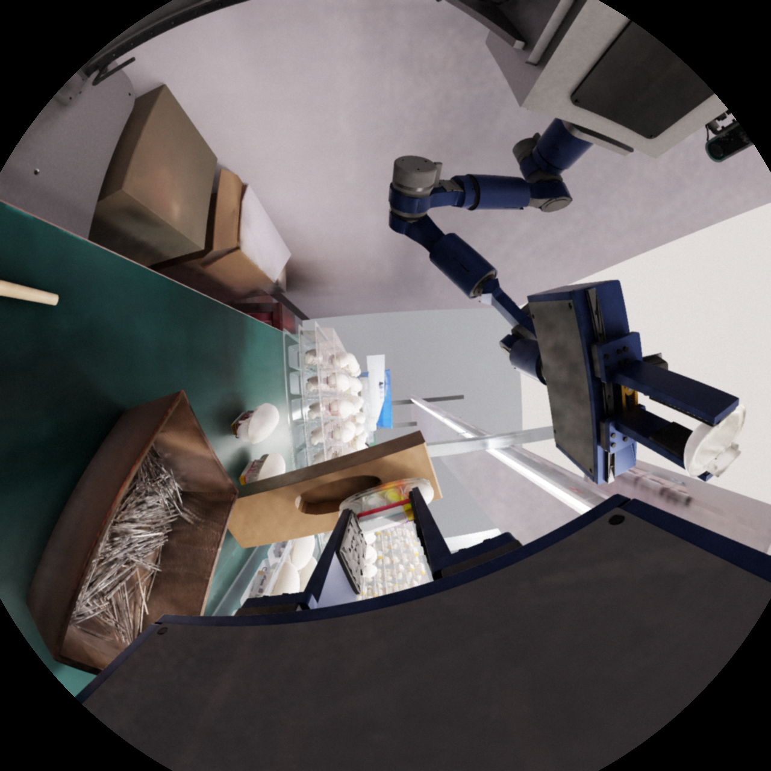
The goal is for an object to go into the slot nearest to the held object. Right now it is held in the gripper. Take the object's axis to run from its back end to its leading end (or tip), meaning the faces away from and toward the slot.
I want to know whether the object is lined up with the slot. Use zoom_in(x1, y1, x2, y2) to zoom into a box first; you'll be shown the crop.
zoom_in(190, 290, 540, 640)
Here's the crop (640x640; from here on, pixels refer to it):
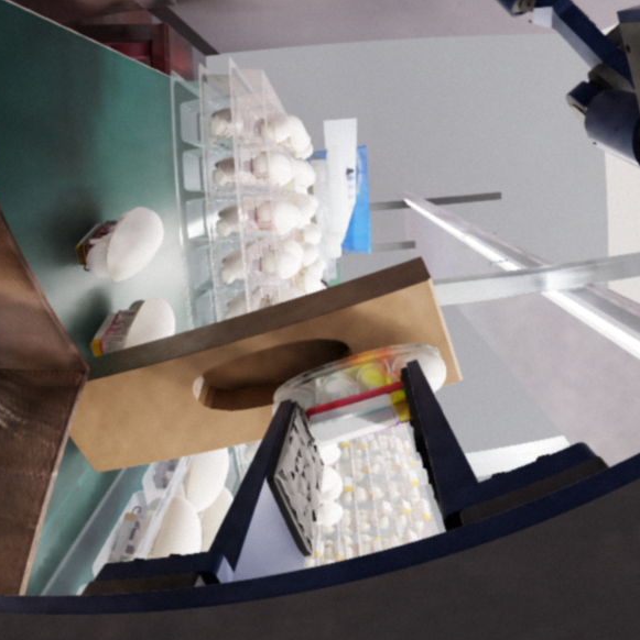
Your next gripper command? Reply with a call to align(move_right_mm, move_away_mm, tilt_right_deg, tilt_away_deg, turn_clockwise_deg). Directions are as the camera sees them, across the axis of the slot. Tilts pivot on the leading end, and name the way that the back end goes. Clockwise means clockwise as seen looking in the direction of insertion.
align(-30.1, 7.0, 0, -1, 0)
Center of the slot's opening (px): [271, 376]
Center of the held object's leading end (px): [356, 381]
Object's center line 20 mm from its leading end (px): [361, 418]
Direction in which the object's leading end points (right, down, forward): [-0.07, -0.26, 0.96]
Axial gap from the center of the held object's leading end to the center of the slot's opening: 11.8 mm
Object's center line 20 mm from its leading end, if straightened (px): [360, 417]
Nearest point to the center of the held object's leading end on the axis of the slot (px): [268, 395]
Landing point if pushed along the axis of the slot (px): [354, 362]
